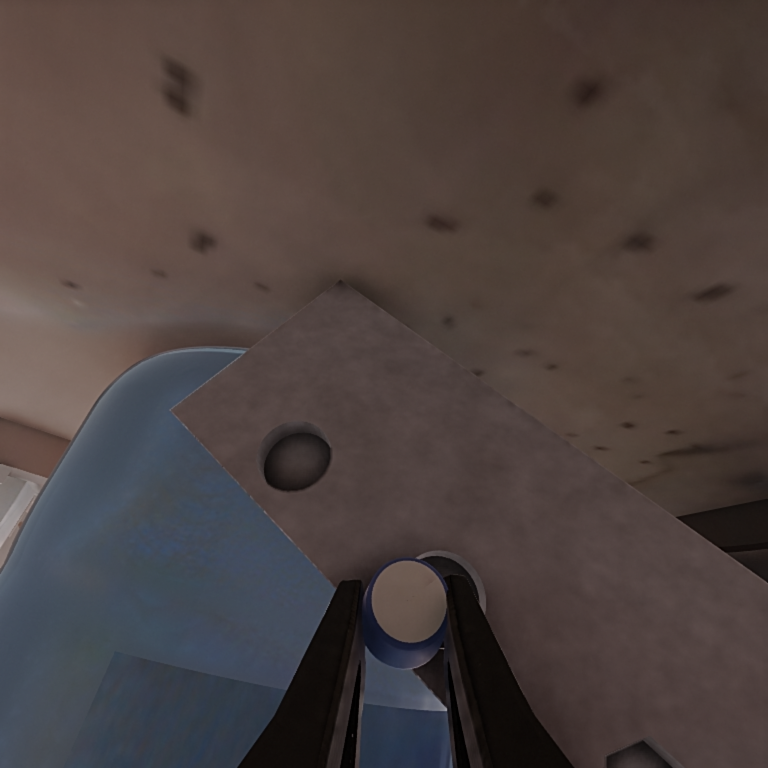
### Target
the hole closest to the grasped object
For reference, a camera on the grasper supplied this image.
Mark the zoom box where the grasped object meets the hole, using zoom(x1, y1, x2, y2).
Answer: zoom(230, 500, 490, 760)
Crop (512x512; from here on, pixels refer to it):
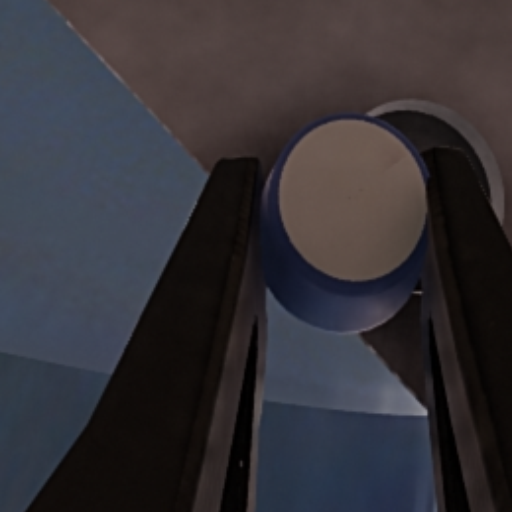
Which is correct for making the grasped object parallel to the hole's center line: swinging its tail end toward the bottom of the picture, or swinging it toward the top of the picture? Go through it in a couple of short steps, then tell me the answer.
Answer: Leading end at (339, 231)
10 mm back along its center line: (347, 209)
If it were straight, that would be at (342, 228)
The difference has a component of 18.8 px toward the top of the picture
At about 10.73 px/mm, that's 18.8 / 10.73 = 1.8 mm
Its tail end leans asin(1.8 / 10) = 10° that way, so its leading end points toward the bottom of the picture
Answer: down
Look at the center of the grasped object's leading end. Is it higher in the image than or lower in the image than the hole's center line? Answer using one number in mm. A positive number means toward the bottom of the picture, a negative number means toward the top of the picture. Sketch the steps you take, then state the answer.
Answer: Leading end at (339, 231), hole at (416, 191)
Gap along the axis ≈ 16.6 mm
Pushed straight in, it lands at (335, 236)
Its miss has a component of 45.4 px toward the bottom of the picture
Scale that way ≈ 8.45 px/mm
Offset = 45.4 / 8.45 = 5.4 mm
Answer: 5.4
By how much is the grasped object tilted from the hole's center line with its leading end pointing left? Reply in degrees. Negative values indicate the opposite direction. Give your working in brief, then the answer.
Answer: Leading end at (339, 231)
10 mm back along its center line: (347, 209)
If it were straight, that would be at (342, 228)
The difference has a component of 5.8 px right
At about 9.49 px/mm, that's 5.8 / 9.49 = 0.6 mm
Its tail end leans asin(0.6 / 10) = 3° that way, so its leading end points left
Answer: 3
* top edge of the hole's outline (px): (411, 99)
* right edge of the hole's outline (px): (503, 191)
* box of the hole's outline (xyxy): [329, 99, 504, 293]
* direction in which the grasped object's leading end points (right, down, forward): [-0.05, 0.65, 0.76]
